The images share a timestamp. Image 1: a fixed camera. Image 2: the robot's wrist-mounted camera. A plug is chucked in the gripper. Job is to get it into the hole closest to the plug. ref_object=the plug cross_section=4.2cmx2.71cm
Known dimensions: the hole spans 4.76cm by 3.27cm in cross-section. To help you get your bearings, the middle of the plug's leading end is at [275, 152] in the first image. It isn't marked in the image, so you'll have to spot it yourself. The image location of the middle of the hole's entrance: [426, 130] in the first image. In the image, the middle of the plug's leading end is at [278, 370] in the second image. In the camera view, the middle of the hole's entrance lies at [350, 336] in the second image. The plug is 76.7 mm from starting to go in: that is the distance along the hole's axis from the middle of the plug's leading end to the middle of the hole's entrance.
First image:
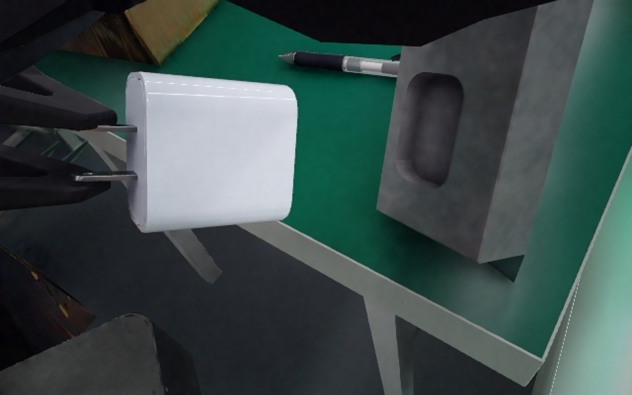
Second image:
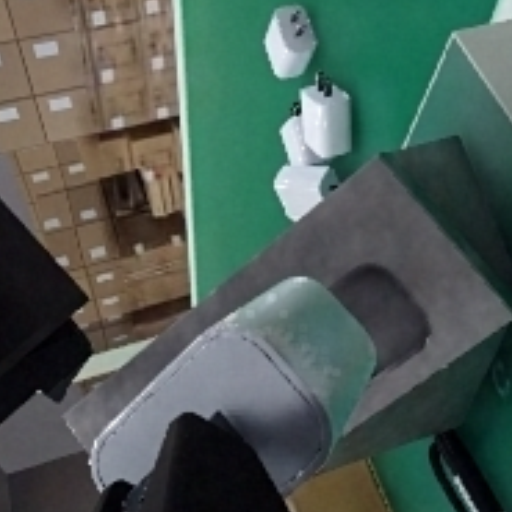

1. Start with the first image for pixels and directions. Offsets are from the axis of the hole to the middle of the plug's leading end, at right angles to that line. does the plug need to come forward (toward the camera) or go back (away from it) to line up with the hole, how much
back, 9.8 mm
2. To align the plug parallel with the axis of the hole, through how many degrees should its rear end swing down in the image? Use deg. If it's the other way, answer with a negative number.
0.2
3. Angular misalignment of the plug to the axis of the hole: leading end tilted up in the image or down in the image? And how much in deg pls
Down, 0.2°
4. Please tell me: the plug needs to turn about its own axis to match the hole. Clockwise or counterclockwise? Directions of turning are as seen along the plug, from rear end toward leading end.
Clockwise
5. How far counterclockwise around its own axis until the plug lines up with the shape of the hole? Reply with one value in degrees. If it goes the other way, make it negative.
-4.7
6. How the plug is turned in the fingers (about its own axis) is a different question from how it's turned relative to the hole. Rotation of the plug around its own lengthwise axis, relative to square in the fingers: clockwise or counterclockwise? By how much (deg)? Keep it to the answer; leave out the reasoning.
Counterclockwise, 6.0°
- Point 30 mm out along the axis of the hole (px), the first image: [371, 128]
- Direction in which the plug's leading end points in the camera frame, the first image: [0.84, -0.06, 0.54]
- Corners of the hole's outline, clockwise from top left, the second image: [264, 336], [375, 251], [443, 335], [326, 417]
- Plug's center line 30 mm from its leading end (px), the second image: [230, 421]
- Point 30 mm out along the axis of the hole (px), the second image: [331, 364]
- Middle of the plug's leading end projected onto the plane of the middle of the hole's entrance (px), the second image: [343, 296]
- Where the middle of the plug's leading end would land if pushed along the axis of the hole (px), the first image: [442, 151]
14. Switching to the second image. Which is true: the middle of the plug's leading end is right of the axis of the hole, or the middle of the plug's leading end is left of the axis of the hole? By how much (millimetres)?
Left, 2.3 mm
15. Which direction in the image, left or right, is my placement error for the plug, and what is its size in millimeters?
Left, 2.3 mm
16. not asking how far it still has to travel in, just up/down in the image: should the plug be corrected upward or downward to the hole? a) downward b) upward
a
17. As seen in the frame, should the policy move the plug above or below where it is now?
Below
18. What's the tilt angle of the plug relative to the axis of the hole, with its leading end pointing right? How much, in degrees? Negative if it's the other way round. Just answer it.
0.8
